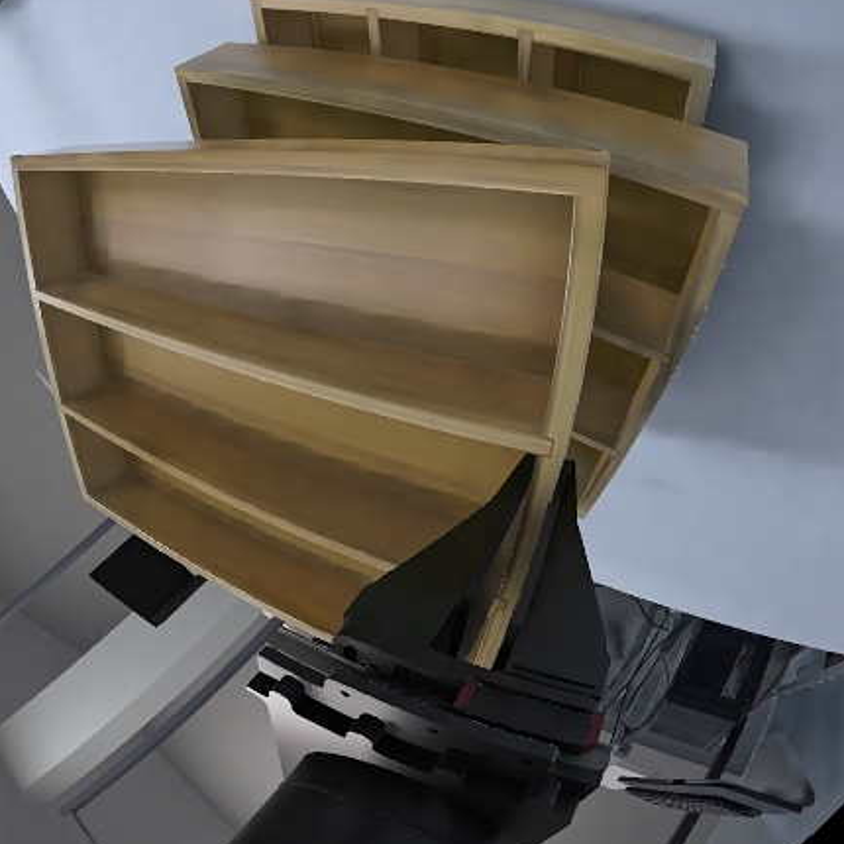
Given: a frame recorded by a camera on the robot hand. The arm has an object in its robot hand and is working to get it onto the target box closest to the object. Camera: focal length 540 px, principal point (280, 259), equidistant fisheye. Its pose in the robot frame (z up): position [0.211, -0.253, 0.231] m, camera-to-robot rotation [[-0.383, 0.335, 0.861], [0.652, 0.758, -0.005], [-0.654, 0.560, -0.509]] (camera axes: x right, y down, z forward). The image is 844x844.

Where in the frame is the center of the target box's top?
(398, 308)
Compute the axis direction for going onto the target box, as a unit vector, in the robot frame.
[0.00, 0.00, -1.00]
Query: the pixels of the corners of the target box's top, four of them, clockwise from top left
(172, 66), (750, 197), (583, 521), (254, 346)
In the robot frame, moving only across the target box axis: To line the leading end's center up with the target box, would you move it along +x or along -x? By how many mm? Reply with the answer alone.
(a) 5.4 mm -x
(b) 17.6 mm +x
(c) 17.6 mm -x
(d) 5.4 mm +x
c
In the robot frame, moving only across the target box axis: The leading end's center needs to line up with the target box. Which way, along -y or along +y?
+y
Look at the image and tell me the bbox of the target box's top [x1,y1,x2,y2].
[172, 66, 750, 521]
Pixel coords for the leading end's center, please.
(270, 385)
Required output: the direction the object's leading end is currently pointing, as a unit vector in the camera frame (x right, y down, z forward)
[0.58, -0.26, 0.77]
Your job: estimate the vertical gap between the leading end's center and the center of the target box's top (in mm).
67.0 mm
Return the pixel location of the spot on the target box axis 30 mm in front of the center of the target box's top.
(362, 349)
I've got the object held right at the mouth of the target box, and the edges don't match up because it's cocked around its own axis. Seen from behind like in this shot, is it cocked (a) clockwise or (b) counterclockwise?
b
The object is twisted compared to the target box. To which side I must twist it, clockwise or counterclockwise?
Clockwise
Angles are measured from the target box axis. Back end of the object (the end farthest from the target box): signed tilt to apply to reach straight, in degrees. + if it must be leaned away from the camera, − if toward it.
23.0°
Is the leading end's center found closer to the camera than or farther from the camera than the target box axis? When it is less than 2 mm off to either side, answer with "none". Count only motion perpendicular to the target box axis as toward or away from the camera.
Farther
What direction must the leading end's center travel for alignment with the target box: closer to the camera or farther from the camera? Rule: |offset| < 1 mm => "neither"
Closer
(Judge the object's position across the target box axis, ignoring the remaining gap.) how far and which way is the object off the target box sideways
18.3 mm left
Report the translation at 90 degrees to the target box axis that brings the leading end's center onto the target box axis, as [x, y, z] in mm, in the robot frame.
[-17.6, 14.9, 0.0]
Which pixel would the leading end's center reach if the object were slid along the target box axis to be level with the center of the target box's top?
(360, 295)
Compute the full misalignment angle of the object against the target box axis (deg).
23.7 degrees
